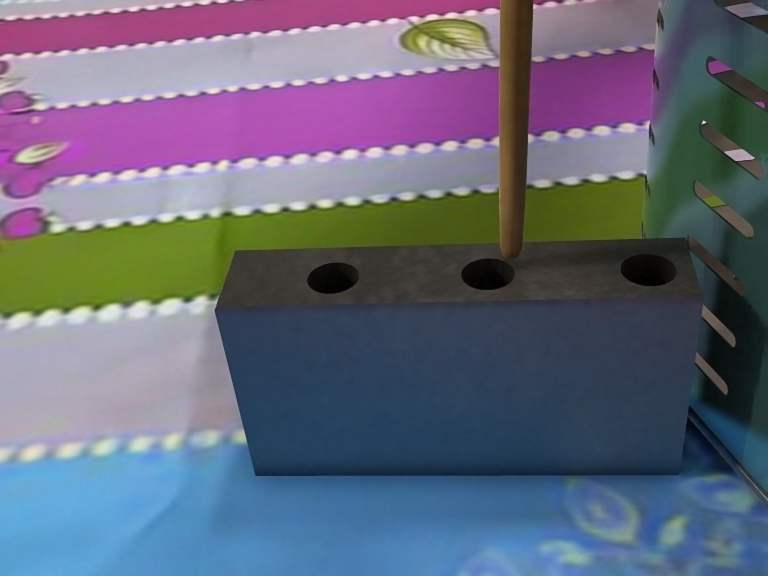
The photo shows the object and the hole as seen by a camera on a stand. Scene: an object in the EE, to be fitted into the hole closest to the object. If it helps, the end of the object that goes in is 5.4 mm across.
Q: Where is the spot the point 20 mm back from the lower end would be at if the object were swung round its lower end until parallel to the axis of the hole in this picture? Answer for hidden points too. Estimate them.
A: [510, 169]
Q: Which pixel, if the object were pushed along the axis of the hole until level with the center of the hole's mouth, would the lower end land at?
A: [511, 263]
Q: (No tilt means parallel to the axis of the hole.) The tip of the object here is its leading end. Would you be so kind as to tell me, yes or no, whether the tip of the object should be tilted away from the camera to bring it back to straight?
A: Yes
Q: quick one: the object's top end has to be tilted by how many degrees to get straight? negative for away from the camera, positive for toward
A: +6°
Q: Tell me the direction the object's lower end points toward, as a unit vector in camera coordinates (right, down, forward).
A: [0.04, 0.85, 0.52]
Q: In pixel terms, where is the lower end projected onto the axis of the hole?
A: [487, 267]
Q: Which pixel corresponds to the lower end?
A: [511, 257]
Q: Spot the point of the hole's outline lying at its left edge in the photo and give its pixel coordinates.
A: [461, 274]
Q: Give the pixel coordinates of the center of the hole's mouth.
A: [487, 273]
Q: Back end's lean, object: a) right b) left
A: a
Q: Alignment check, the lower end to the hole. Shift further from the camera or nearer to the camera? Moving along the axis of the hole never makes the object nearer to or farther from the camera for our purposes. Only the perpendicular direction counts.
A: Nearer
